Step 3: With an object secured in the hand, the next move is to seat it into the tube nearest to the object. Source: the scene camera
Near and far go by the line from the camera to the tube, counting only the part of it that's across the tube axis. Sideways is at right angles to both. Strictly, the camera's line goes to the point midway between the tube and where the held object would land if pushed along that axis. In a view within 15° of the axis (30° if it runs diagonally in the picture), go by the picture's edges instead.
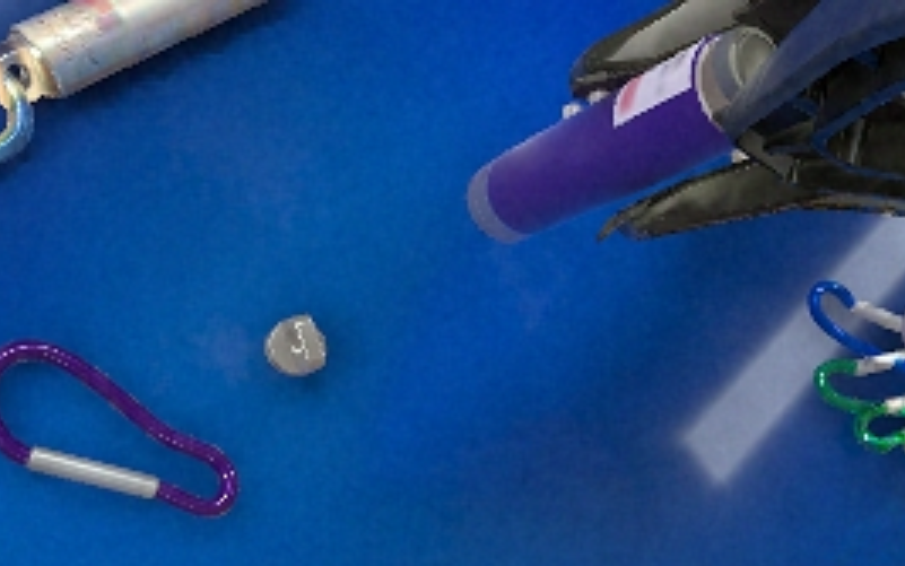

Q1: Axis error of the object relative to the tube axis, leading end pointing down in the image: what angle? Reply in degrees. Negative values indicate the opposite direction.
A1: -5
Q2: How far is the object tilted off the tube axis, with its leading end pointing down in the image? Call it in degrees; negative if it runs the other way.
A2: -5
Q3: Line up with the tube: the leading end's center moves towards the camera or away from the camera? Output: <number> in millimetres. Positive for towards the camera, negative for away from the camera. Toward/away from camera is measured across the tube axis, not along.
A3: -1
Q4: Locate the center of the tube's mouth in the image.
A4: [737, 88]
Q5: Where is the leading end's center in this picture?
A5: [739, 71]
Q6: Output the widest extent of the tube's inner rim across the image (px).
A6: 96 px
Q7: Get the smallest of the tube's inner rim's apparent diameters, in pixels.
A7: 67 px
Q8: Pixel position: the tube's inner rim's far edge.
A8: [766, 72]
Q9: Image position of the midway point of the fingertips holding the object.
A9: [773, 92]
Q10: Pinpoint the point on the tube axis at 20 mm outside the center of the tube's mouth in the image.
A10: [850, 28]
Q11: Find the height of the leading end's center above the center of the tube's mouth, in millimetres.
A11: 2 mm
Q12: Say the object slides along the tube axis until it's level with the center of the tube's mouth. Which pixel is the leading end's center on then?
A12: [726, 77]
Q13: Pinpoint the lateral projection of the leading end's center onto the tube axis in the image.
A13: [749, 82]
